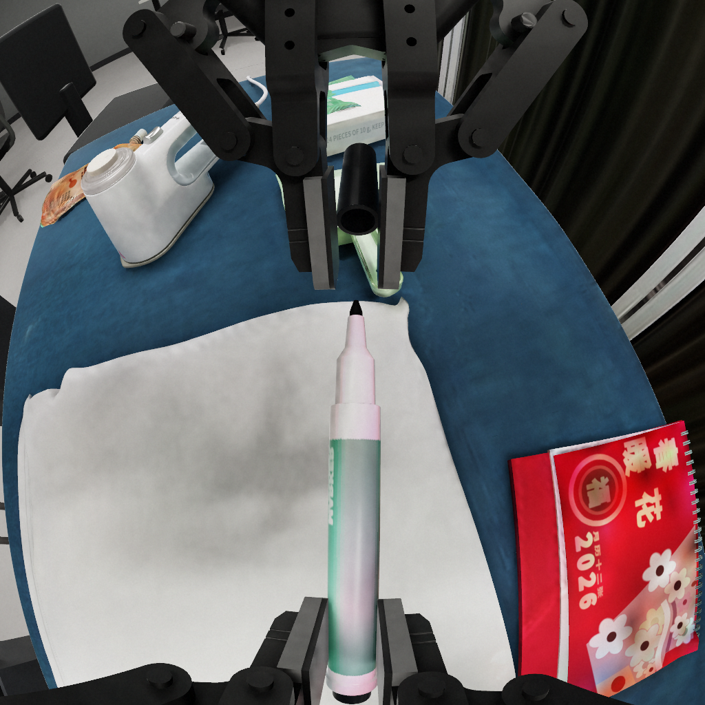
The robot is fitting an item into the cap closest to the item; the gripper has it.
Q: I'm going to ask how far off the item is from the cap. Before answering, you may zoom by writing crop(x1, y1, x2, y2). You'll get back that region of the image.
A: crop(240, 110, 500, 370)
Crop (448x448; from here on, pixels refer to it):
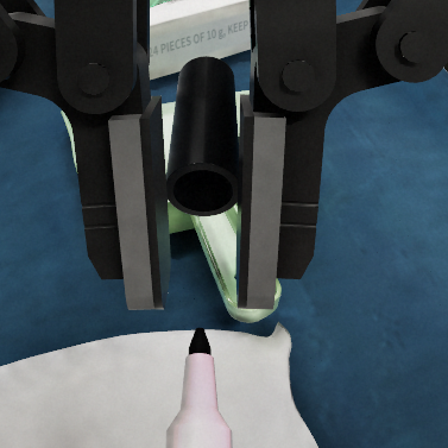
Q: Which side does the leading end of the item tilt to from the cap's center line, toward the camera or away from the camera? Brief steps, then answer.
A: If it were straight, the item would be seen about 57° from end-on
It's seen about 64° from end-on
Its tail end leans 64 - 57 = 7° away from the camera, so its leading end points toward the camera
Answer: Toward
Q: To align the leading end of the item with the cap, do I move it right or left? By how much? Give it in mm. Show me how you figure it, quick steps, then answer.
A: Leading end at (199, 329), cap at (203, 191)
Gap along the axis ≈ 31.1 mm
Pushed straight in, it lands at (203, 208)
Its miss has a component of 1.0 px right
Scale that way ≈ 4.75 px/mm
Offset = 1.0 / 4.75 = 0.2 mm
Answer: 0.2 mm left
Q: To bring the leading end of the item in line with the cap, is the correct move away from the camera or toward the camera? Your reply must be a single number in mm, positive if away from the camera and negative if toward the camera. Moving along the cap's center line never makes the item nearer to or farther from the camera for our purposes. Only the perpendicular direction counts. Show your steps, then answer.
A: Leading end at (199, 329), cap at (203, 191)
Gap along the axis ≈ 31.1 mm
Pushed straight in, it lands at (203, 208)
Its miss has a component of 17.0 px away from the camera
Scale that way ≈ 3.26 px/mm
Offset = 17.0 / 3.26 = 5.2 mm
Answer: -5.2
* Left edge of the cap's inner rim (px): (173, 190)
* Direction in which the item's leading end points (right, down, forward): [0.01, -0.95, 0.30]
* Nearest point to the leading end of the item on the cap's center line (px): (199, 313)
